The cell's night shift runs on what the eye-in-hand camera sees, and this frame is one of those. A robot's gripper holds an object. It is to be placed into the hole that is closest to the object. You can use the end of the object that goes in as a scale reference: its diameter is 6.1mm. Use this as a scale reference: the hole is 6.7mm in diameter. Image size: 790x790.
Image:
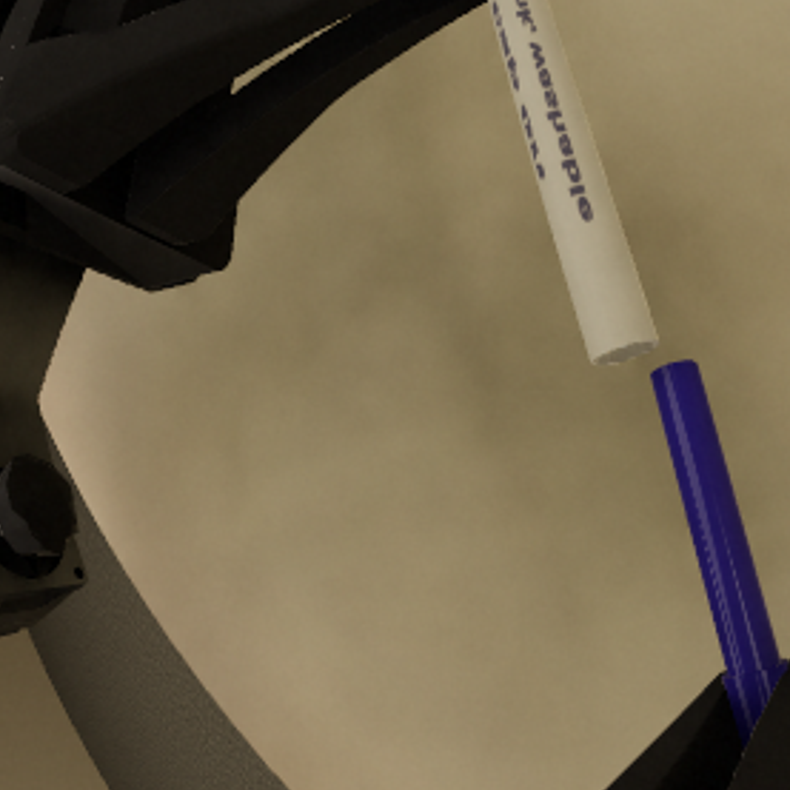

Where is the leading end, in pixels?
(674, 370)
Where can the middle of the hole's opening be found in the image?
(625, 353)
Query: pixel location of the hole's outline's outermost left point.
(597, 362)
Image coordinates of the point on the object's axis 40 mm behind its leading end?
(762, 696)
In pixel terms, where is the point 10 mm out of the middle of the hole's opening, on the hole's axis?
(651, 436)
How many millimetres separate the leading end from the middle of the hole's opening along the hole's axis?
3 mm
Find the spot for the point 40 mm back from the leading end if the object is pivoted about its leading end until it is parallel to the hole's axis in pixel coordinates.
(775, 681)
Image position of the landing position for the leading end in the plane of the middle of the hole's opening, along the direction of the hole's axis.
(667, 348)
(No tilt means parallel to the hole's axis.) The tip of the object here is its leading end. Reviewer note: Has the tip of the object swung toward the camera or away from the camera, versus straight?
The tip has swung 8° away from the camera.
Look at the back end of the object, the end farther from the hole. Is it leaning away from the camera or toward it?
Toward it
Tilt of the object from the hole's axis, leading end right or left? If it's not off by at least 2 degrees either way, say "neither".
right
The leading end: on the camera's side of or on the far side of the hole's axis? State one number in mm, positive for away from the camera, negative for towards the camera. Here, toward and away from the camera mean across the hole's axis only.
+5
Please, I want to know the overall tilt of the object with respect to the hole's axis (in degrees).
9 degrees
